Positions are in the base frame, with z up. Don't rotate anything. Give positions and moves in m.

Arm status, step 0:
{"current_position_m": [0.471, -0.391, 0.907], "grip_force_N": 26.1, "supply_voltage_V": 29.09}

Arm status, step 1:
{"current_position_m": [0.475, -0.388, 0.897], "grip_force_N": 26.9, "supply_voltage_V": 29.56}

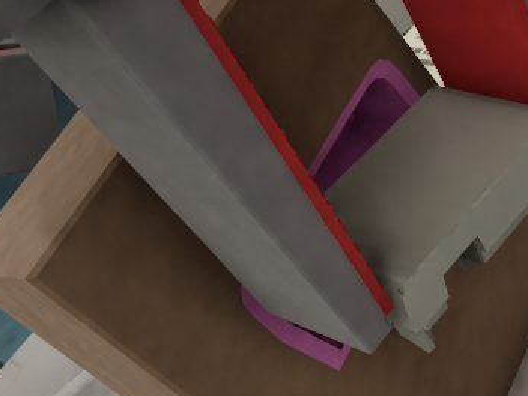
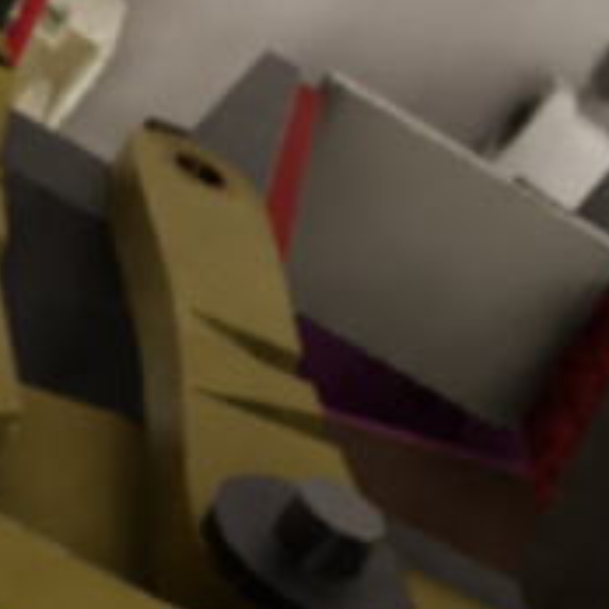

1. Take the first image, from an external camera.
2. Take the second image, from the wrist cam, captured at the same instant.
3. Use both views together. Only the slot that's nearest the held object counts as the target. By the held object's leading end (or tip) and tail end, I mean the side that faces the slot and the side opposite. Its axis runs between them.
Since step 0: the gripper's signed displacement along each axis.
[0.004, 0.003, -0.010]
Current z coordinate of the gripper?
0.897 m
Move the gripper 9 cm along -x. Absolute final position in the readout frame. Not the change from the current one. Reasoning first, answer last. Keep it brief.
Now at [0.475, -0.388, 0.897]
Move by [-0.090, 0.000, 0.000]
x: 0.475 - 0.090 = 0.385
y: -0.388 + 0.000 = -0.388
z: 0.897 + 0.000 = 0.897
Answer: [0.385, -0.388, 0.897]
